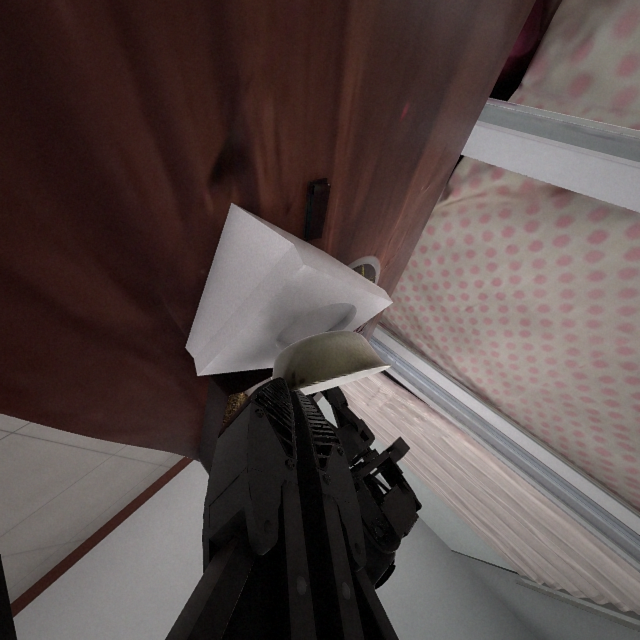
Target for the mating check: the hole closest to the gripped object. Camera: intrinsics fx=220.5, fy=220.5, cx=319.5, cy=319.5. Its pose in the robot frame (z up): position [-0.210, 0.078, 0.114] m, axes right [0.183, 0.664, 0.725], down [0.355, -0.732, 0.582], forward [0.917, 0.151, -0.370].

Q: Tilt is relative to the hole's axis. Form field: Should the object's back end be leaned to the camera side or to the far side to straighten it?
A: The back end should be leaned 4° to the camera side.
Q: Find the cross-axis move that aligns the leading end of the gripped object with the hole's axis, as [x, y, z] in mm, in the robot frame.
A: [10.6, 4.6, 2.0]
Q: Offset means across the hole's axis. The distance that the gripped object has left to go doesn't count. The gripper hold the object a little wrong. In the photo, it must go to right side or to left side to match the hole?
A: Right side
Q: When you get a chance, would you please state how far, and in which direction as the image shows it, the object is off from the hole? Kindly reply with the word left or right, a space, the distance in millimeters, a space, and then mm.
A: left 5.6 mm
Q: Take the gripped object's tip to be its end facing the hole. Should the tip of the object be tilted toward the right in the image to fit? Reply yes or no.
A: no
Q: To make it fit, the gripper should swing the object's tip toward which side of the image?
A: Left
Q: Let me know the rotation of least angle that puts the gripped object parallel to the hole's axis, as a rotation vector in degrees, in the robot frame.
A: [-9, -3, -1]
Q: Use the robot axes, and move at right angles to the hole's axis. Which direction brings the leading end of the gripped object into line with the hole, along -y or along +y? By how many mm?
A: 4.6 mm +y
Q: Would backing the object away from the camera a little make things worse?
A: No
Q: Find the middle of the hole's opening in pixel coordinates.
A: x=317, y=329
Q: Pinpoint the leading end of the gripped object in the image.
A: x=316, y=341
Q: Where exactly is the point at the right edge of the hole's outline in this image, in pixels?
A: x=356, y=311
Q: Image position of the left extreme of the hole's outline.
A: x=277, y=348
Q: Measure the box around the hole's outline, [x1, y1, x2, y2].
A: [275, 302, 356, 350]
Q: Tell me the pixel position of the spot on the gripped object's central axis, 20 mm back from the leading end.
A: x=322, y=362
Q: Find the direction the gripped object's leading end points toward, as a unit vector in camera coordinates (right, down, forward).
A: [-0.27, -0.90, 0.34]
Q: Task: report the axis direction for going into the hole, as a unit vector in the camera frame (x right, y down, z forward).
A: [-0.40, -0.82, 0.40]
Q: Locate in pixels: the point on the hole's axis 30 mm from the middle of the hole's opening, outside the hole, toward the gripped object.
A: x=330, y=355
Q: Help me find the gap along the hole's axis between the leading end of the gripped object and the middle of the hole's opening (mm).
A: 15.0
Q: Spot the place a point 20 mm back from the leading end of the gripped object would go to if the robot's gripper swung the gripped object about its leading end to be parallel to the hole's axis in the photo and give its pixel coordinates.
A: x=325, y=361
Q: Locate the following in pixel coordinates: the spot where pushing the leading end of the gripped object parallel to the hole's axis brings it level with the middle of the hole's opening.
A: x=310, y=328
